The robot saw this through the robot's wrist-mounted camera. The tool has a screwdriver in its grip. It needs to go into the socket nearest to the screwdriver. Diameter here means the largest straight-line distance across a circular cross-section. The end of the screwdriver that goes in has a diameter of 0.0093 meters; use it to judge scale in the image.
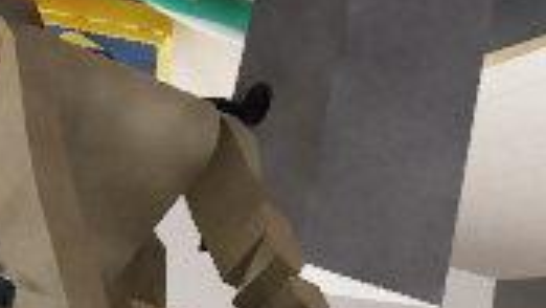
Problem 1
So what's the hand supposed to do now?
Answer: Tilt the screwdriver's rear end 5.6° up in the image and 12.9° away from the camera, pivoting on its leading end. Shift the screwdriver 5.3 mm up in the image and 2.6 mm towards the camera. Then push it straight in.
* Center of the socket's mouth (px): (255, 104)
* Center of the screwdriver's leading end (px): (231, 120)
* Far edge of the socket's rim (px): (243, 99)
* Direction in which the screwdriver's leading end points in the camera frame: [0.76, 0.14, 0.63]
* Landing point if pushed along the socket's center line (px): (240, 124)
